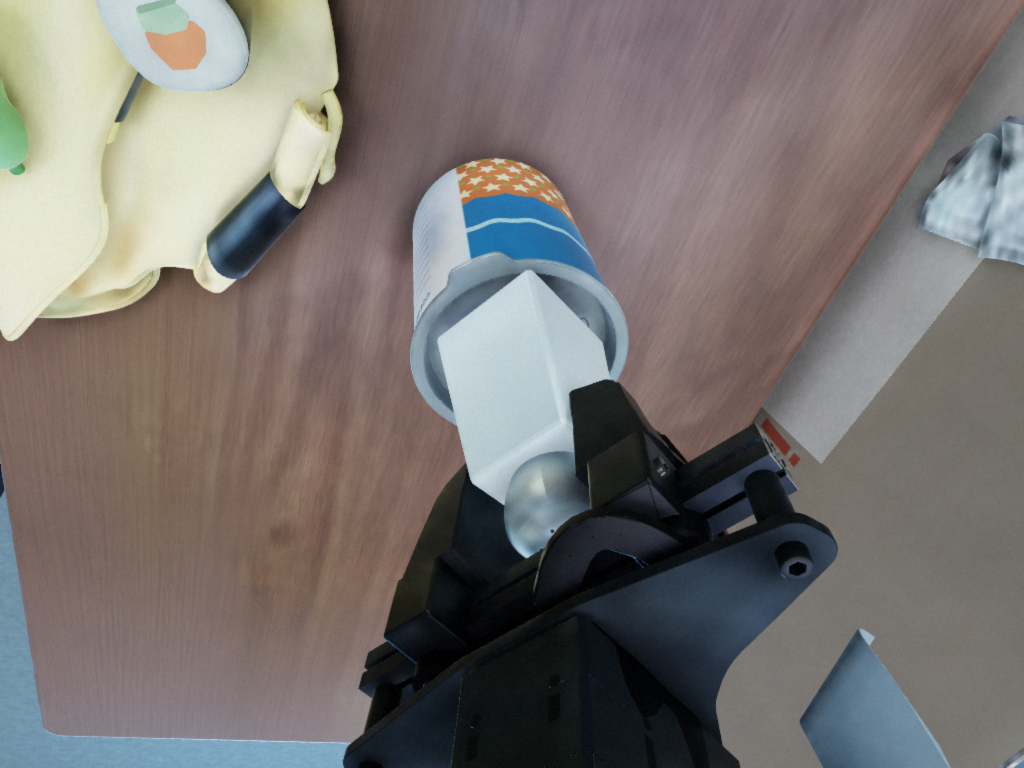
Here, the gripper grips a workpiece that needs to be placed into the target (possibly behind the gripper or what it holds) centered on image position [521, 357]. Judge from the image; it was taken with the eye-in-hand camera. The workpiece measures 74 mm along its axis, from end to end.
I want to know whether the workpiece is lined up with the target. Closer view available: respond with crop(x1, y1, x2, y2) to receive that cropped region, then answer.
crop(240, 80, 790, 630)
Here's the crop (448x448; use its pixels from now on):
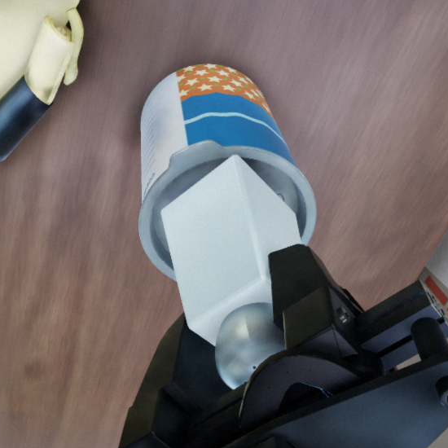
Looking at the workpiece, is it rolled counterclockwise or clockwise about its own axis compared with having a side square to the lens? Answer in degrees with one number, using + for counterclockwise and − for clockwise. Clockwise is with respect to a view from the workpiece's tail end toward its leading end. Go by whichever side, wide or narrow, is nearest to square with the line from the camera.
+29
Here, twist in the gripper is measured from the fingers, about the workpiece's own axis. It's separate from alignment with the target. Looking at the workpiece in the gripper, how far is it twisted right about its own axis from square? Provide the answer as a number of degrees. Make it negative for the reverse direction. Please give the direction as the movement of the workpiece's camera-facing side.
0
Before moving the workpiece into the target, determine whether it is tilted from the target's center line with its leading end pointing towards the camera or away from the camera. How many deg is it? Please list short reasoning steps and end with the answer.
Leading end at (228, 211)
50 mm back along its center line: (251, 313)
If it were straight, that would be at (250, 310)
The difference has a component of 3.2 px away from the camera
At about 2.35 px/mm, that's 3.2 / 2.35 = 1.4 mm
Its tail end leans asin(1.4 / 50) = 2° that way, so its leading end points towards the camera
=> Towards, 2°
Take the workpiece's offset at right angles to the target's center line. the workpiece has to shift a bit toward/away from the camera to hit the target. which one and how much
away, 8.4 mm
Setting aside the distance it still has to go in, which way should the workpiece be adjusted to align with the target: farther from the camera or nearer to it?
Farther
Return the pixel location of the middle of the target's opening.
(228, 226)
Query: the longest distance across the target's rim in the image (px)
157 px
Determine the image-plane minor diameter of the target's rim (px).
124 px
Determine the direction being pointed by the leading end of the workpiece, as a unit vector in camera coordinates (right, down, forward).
[-0.12, -0.65, 0.75]
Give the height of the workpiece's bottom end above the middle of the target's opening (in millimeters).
2.3 mm
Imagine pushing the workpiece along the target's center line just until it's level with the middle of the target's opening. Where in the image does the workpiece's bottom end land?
(228, 207)
